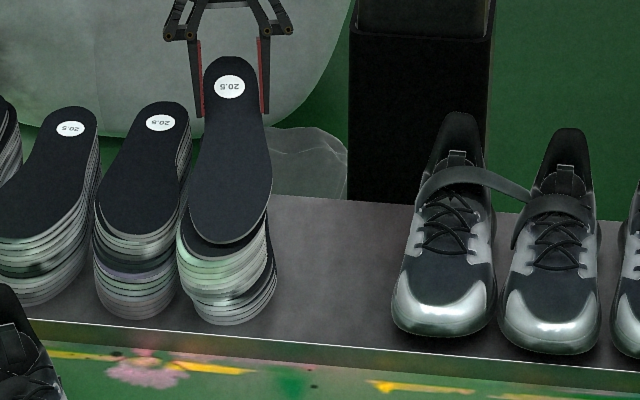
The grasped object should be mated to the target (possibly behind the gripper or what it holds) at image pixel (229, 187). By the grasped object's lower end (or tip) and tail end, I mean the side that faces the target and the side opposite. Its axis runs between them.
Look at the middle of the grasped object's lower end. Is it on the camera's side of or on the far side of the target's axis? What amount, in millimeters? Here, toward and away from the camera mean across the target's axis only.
5.3 mm to the far side
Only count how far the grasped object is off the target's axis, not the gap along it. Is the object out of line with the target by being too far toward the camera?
No
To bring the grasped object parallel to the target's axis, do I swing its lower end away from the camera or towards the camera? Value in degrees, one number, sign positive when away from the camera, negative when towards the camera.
-18
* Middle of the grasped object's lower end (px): x=235, y=148
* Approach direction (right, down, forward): [0.00, 0.83, 0.56]
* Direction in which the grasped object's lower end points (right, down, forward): [-0.01, 0.62, 0.78]
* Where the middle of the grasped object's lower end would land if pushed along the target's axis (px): x=236, y=184
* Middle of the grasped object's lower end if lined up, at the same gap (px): x=228, y=151
